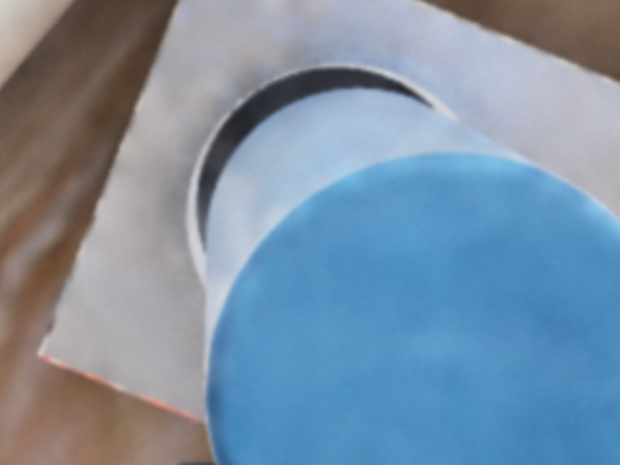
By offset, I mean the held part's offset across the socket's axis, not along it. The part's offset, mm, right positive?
2 mm
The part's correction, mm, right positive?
-2 mm
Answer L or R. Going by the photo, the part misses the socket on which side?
R
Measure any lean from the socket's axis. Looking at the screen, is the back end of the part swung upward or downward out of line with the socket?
downward
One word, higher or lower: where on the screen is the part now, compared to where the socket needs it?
lower
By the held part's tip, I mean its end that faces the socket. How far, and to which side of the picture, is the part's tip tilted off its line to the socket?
3° to the left
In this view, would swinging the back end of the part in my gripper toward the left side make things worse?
No
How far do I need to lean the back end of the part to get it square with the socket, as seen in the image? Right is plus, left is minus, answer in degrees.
-3°
